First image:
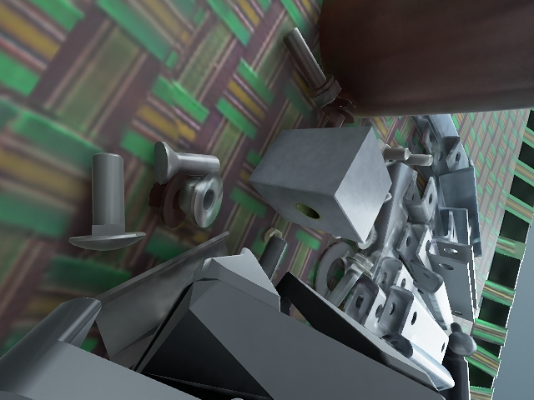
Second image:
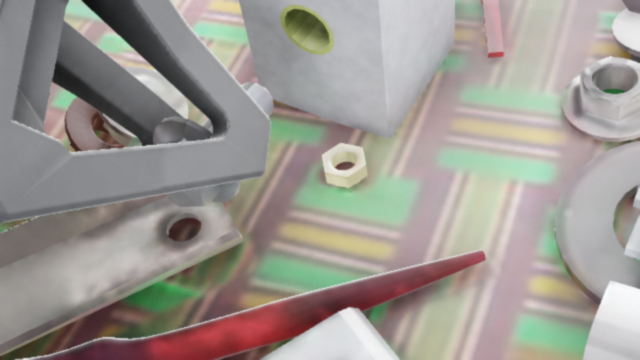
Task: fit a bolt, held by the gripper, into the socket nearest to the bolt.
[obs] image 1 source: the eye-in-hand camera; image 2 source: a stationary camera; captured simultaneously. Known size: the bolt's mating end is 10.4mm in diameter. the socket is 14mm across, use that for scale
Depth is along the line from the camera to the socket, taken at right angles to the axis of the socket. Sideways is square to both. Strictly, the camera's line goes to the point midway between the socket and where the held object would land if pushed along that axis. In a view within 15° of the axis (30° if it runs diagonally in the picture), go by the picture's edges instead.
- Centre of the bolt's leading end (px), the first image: (279, 239)
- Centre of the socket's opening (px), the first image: (308, 211)
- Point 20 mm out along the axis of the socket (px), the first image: (290, 242)
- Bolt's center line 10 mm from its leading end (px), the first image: (271, 256)
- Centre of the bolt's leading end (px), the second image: (259, 96)
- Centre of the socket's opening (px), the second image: (306, 30)
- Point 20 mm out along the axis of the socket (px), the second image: (265, 79)
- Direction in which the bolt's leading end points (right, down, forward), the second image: [0.51, -0.63, 0.59]
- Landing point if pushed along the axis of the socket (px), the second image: (302, 44)
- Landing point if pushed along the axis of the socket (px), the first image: (298, 207)
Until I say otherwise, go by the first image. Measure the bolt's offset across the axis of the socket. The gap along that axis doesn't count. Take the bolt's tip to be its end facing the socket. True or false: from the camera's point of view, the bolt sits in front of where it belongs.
False
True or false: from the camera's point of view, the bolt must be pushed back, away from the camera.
False
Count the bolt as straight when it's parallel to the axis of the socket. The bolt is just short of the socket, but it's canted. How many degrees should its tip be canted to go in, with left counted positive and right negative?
-6°
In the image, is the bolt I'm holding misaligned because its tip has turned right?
No
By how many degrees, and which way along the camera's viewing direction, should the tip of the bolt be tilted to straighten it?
4° toward the camera
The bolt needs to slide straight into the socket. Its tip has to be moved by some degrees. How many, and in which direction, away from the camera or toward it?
4 degrees, toward the camera.
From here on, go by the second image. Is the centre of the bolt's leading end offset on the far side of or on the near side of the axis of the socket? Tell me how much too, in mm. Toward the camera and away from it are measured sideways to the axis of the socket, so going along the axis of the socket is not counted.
6.3 mm to the far side
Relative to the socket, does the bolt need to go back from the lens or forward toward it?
Forward toward the lens, 6.3 mm.
